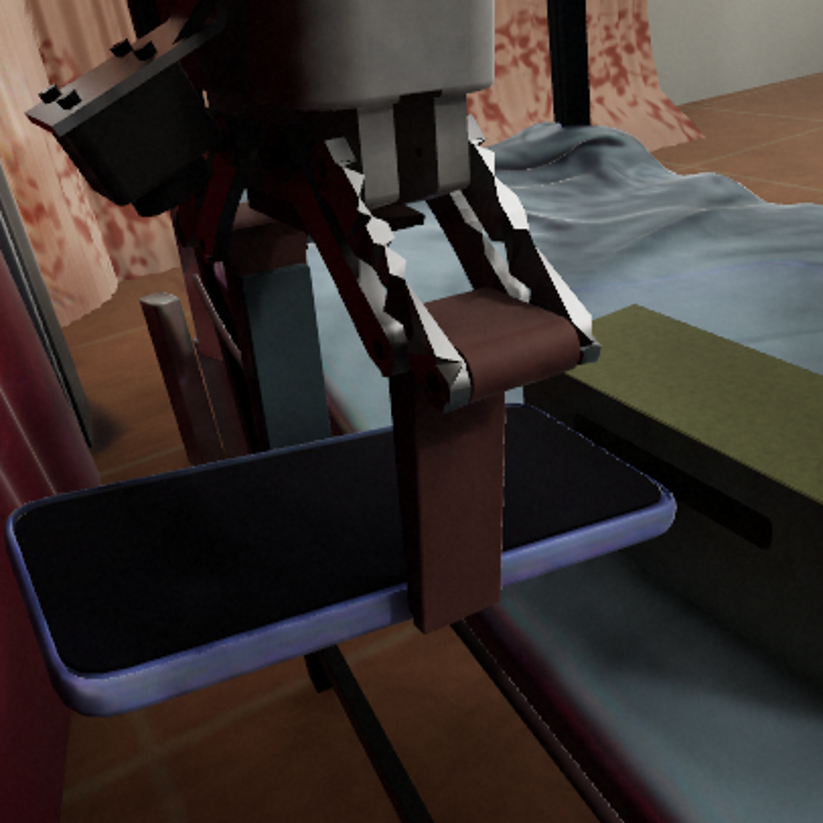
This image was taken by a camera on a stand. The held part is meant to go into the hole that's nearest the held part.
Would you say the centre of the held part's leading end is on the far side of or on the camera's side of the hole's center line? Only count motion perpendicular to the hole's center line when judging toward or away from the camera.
Far side
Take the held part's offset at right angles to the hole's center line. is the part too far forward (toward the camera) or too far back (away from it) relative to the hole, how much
too far back, 10.7 mm
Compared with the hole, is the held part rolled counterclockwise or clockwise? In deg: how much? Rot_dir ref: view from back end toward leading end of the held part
Clockwise, 1.1 deg
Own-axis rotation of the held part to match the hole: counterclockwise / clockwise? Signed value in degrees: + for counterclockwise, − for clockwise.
1.1
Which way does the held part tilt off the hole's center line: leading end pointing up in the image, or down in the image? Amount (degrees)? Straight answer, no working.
Down, 8.4 deg
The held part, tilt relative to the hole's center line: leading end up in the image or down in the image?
Down
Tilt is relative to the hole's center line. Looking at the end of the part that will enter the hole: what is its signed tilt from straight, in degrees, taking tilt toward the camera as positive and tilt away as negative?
-6.5°
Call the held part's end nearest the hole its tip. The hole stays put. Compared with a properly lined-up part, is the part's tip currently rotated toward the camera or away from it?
The tip is rotated 6.5° away from the camera.
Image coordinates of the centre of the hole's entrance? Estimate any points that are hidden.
(661, 475)
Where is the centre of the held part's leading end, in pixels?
(597, 455)
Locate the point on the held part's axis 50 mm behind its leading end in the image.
(461, 491)
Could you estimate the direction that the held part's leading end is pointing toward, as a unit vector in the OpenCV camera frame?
[0.85, -0.19, 0.50]
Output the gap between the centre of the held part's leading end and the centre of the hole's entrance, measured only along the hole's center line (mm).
9.8 mm
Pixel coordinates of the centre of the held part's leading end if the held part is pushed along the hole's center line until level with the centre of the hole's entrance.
(621, 444)
